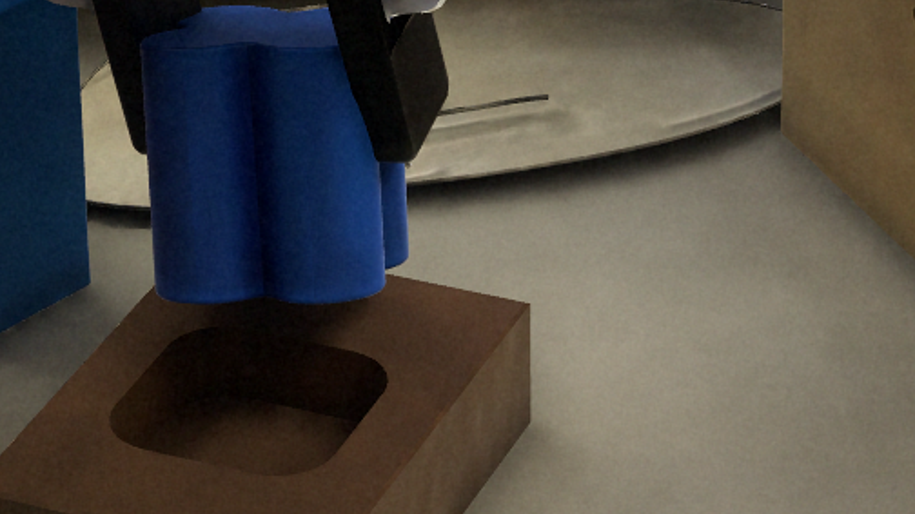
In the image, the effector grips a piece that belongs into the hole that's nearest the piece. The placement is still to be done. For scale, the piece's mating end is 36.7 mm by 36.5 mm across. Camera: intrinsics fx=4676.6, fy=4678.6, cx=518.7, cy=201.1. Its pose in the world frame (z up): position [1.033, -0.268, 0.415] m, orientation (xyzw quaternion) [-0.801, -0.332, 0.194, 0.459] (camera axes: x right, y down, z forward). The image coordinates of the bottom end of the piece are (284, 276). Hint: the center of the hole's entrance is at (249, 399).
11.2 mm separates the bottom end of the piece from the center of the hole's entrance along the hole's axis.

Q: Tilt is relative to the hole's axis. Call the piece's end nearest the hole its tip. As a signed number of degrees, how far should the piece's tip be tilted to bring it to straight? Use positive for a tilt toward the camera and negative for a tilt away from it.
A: -17°
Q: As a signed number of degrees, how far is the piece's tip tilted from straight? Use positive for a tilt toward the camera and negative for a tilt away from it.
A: +17°
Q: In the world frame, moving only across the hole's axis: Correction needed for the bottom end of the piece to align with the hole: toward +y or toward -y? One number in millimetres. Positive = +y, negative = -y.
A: -16.3
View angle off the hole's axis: 57°
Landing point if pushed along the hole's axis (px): (286, 336)
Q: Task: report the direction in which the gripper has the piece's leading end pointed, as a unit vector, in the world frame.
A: [0.24, -0.18, -0.95]
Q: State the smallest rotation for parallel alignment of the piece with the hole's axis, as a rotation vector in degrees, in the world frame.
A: [10, 14, 0]
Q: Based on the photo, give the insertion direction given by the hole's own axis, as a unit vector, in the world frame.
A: [0.00, 0.00, -1.00]
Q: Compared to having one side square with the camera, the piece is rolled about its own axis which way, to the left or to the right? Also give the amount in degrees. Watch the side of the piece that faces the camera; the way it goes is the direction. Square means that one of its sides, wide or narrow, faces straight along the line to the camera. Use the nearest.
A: Left, 14°
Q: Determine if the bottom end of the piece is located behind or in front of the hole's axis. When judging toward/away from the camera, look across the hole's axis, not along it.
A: Behind
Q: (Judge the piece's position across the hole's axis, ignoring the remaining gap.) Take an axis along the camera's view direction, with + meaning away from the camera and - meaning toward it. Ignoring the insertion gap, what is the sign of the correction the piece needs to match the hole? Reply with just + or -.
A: -
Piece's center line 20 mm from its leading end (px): (276, 152)
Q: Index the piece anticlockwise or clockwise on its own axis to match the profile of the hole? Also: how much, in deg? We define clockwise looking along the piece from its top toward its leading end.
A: Clockwise, 12°
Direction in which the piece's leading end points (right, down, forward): [0.05, 0.97, 0.23]
